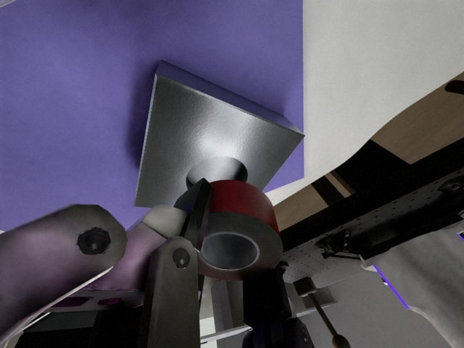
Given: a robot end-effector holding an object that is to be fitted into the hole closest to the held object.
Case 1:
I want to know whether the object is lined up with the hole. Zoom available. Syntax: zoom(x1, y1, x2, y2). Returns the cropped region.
zoom(120, 60, 320, 260)
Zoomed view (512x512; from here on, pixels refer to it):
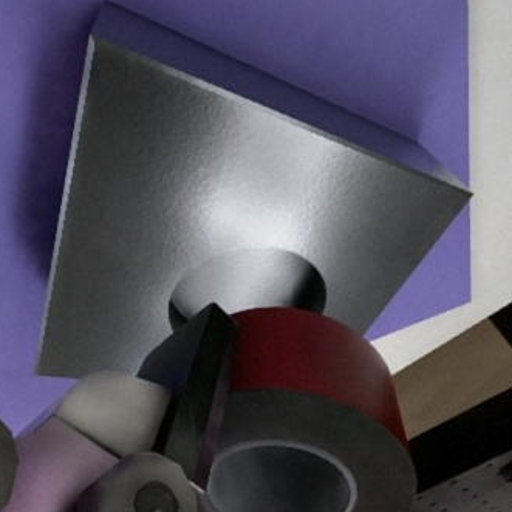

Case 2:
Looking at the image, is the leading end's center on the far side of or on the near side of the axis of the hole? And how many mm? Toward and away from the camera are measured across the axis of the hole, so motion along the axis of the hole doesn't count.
12 mm to the near side

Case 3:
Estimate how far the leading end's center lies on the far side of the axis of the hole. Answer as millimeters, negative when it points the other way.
-12

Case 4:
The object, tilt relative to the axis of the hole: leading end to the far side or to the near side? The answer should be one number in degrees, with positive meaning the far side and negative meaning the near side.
15

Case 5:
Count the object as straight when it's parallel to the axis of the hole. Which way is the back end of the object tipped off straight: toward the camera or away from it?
The back end is tipped toward the camera.

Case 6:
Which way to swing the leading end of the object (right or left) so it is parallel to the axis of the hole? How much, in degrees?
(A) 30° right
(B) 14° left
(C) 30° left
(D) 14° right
B

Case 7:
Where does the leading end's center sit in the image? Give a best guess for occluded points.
[282, 398]

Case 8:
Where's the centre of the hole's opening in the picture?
[249, 310]

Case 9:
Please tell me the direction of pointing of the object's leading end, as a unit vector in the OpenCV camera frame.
[0.05, -0.51, 0.86]

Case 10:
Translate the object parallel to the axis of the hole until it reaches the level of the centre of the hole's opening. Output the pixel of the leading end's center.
[251, 280]
